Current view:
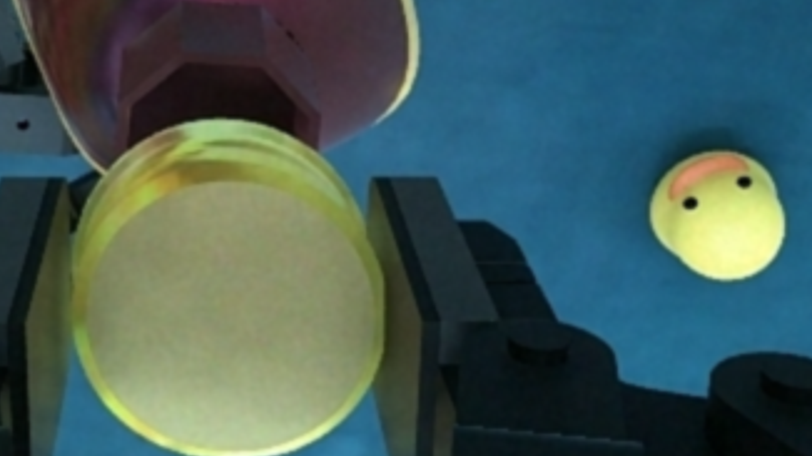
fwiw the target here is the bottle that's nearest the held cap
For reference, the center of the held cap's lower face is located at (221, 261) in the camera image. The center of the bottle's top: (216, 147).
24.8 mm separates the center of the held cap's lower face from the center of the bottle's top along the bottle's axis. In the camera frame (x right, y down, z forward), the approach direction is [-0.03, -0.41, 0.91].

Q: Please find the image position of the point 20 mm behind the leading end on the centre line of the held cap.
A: (224, 310)

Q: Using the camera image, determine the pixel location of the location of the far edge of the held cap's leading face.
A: (227, 402)

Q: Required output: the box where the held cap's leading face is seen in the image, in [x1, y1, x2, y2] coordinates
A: [73, 118, 367, 399]

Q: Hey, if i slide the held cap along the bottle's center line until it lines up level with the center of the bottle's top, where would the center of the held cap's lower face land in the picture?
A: (216, 165)

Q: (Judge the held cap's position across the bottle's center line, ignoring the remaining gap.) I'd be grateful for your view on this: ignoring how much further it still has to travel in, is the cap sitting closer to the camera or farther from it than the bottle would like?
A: farther

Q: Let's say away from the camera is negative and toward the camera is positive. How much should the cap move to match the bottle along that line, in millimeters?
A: +2.4 mm

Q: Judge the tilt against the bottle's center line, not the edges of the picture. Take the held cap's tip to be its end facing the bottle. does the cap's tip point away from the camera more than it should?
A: yes
